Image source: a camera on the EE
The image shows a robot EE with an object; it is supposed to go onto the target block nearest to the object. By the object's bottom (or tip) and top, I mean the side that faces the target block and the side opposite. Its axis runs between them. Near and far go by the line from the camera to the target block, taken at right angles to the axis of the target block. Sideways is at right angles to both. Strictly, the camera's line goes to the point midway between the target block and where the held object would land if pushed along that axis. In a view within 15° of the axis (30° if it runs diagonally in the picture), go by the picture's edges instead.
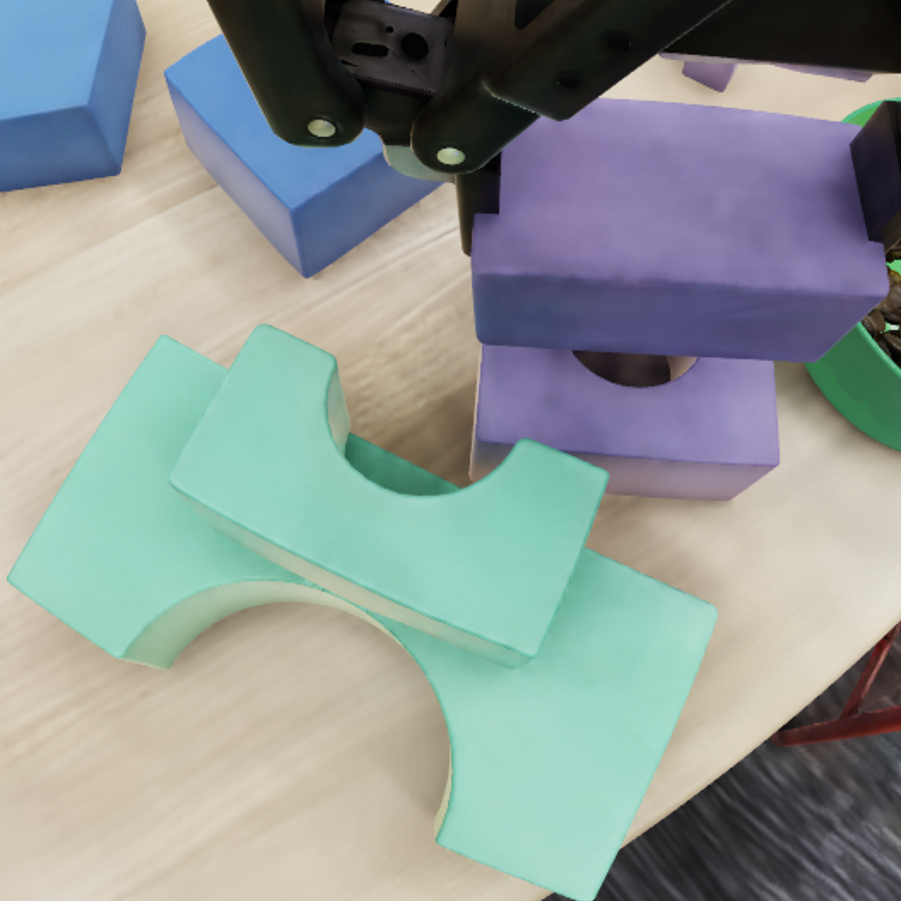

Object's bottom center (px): (653, 274)
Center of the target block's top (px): (634, 316)
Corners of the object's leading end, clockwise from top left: (486, 188), (804, 212), (820, 364), (475, 346)
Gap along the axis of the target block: 29.9 mm
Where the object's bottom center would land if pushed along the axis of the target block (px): (625, 334)
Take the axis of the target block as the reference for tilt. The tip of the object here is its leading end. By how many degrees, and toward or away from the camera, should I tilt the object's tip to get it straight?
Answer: 6 degrees, toward the camera.
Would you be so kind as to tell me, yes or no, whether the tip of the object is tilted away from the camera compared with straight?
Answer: Yes
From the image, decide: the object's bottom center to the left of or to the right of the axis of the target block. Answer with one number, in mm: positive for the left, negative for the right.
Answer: 0.2
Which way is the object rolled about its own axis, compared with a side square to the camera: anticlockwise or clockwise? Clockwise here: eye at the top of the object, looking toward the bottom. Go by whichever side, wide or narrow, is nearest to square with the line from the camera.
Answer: Anticlockwise
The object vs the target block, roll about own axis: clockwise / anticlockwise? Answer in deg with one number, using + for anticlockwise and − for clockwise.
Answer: 2
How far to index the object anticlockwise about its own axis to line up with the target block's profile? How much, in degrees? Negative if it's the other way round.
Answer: -2
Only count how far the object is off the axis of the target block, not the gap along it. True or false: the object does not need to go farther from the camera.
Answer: False
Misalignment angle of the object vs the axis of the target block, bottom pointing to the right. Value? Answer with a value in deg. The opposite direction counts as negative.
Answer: 0
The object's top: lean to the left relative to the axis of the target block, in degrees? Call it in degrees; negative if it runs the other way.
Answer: 0
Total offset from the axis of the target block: 6.0 mm
